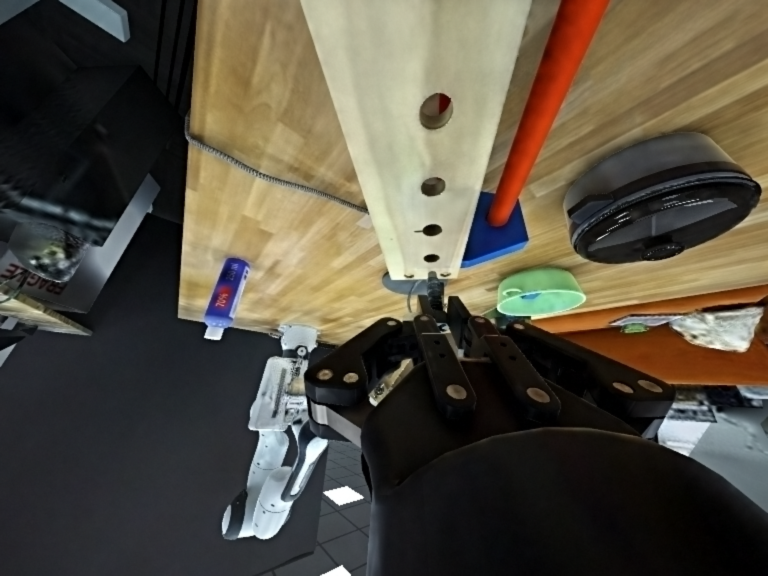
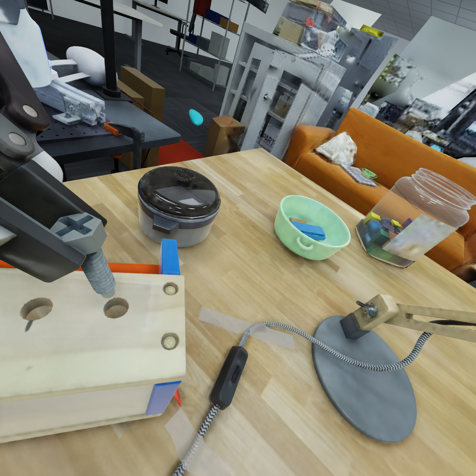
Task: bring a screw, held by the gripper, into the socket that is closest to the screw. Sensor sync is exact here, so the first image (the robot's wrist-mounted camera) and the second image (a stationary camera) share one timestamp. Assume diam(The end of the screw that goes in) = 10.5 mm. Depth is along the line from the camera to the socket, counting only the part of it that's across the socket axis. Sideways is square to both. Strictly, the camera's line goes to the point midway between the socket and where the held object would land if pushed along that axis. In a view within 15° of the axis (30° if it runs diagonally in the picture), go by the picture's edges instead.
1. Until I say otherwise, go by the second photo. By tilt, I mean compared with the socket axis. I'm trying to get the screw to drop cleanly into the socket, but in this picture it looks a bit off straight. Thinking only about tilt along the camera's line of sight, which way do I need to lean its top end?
Toward the camera

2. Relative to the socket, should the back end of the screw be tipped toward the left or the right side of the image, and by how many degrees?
Toward the right side, 11 degrees

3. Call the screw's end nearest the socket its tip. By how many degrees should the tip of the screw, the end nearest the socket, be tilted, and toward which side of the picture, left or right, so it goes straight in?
11° to the left

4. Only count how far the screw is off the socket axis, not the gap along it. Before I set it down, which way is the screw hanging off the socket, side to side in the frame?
Left

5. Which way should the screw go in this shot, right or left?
It should go right.

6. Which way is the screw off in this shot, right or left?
It's off to the left.
